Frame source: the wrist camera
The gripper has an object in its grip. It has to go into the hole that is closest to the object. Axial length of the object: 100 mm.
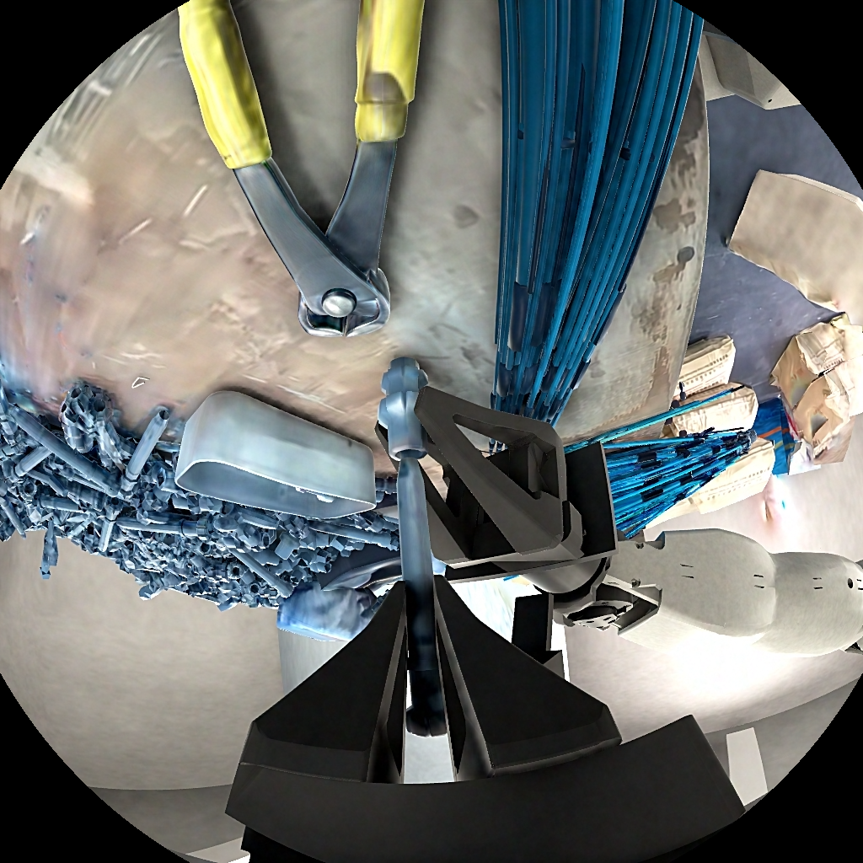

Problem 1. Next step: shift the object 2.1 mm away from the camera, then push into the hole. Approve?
Not yet. That move goes the wrong way. Tilt the object's tail end 4.0 deg away from the camera, pivoting on its leading end. Shift the object 2.1 mm towards the camera. Then guide it straight in.
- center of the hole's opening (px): (408, 454)
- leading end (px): (408, 460)
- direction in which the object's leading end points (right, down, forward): [-0.10, -0.86, 0.50]
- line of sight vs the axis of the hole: 67.7 deg
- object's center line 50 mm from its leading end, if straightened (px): (419, 592)
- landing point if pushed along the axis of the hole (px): (408, 456)
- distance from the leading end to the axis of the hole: 2.1 mm
